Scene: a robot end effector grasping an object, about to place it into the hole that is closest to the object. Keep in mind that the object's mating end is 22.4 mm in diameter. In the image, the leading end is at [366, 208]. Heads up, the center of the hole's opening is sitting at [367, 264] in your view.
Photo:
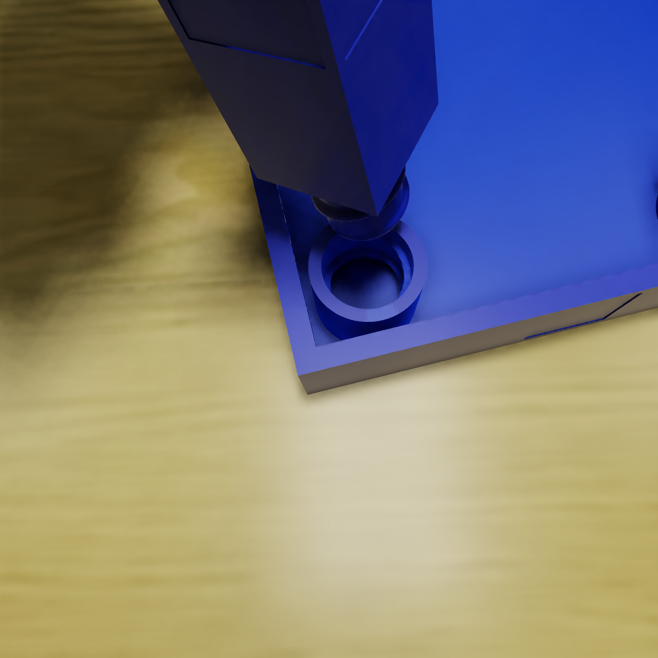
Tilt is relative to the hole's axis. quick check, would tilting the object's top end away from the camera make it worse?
yes

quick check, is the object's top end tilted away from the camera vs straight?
yes

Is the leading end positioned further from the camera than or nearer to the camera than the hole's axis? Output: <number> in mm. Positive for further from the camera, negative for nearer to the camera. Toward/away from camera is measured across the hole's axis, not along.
11.4

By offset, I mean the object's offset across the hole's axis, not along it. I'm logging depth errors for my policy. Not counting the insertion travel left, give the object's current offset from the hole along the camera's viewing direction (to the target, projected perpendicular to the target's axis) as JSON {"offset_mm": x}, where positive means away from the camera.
{"offset_mm": 11.4}

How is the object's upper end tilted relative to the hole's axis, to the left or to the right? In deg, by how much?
left, 11°

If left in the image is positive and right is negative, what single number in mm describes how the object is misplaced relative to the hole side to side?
+1.0 mm

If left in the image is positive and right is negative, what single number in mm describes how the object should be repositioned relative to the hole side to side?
-1.0 mm

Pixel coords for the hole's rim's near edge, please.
[365, 309]

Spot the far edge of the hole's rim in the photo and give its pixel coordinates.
[369, 222]

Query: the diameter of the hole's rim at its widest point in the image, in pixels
93 px

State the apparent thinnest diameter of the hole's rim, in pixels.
85 px

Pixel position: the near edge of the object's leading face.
[363, 243]

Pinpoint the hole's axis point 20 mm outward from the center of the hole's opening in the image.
[369, 231]

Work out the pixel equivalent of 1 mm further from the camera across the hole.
3.5

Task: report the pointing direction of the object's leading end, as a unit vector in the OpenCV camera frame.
[0.23, 0.37, 0.90]

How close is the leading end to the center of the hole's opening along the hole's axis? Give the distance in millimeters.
9.7 mm

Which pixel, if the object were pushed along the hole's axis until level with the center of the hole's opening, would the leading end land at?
[365, 225]
